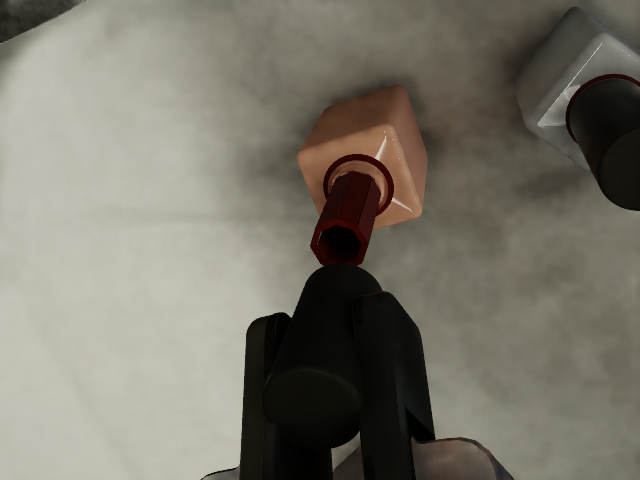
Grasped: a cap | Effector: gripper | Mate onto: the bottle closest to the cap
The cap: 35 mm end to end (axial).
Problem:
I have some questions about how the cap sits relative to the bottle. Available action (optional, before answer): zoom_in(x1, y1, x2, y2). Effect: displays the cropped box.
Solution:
zoom_in(250, 170, 560, 480)
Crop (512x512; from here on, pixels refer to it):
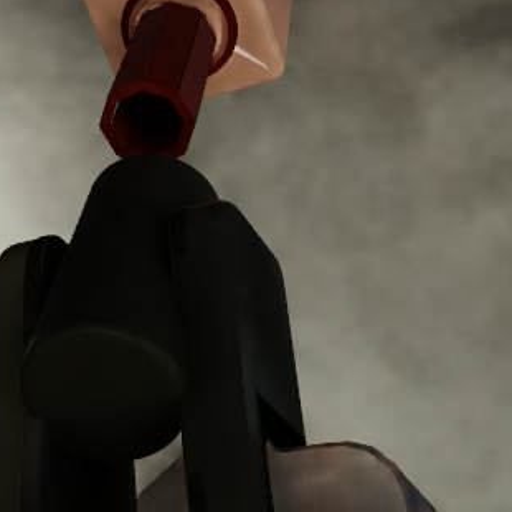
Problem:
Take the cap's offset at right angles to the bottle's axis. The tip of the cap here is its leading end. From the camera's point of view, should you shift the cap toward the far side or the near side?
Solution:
The near side
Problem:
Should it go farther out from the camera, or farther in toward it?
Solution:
Farther in toward the camera, 6 mm.
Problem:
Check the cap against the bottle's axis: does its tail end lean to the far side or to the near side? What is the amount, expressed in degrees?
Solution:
near side, 1 degree
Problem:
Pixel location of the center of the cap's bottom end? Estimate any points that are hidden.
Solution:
(154, 212)
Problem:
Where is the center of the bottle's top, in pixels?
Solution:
(147, 124)
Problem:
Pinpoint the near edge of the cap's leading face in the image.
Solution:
(172, 156)
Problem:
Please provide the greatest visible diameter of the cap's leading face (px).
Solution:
136 px
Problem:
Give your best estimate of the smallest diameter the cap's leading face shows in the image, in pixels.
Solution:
115 px
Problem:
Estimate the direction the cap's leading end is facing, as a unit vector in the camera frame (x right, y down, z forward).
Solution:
[0.18, -0.44, 0.88]
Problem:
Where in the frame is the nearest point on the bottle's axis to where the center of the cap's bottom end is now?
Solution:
(133, 163)
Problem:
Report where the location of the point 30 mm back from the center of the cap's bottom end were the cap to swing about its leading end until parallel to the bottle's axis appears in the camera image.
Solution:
(110, 370)
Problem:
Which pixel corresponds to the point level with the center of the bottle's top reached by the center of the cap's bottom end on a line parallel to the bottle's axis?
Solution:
(166, 170)
